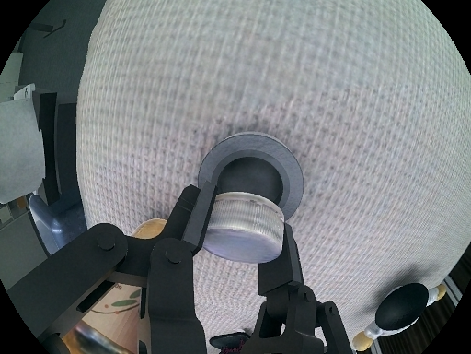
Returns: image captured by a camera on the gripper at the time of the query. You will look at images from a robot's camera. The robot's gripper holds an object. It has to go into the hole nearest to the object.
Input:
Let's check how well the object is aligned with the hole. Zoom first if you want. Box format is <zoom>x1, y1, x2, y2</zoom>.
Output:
<zoom>150, 130, 310, 290</zoom>
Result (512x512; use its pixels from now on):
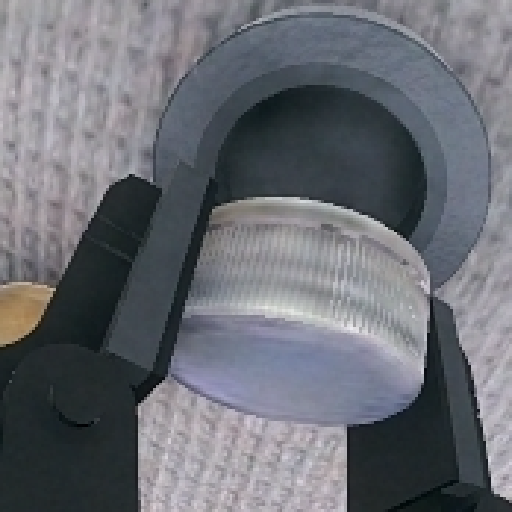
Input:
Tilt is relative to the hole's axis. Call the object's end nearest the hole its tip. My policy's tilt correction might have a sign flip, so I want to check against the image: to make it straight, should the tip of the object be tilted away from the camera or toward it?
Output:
The tip should be tilted away from the camera.
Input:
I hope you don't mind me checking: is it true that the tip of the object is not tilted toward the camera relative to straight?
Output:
No
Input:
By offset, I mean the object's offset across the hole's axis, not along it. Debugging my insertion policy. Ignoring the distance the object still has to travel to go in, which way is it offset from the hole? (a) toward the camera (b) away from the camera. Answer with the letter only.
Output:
b
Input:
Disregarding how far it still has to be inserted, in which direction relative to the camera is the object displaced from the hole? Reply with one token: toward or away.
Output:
away
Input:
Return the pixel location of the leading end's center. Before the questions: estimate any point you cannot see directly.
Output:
[301, 279]
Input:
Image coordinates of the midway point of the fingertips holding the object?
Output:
[290, 294]
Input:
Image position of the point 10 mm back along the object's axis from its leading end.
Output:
[290, 335]
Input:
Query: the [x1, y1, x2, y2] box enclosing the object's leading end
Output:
[179, 195, 429, 338]
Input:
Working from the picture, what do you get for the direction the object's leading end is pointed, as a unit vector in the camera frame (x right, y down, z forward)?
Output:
[0.19, -0.69, 0.69]
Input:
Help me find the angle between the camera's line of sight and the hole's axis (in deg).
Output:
23.9
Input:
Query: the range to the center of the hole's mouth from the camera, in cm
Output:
11.0 cm
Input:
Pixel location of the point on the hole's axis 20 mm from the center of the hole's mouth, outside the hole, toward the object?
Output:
[310, 239]
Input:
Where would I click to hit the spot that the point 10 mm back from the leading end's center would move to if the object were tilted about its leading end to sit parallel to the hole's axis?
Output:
[294, 317]
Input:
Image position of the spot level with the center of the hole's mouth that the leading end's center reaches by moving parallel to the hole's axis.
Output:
[314, 209]
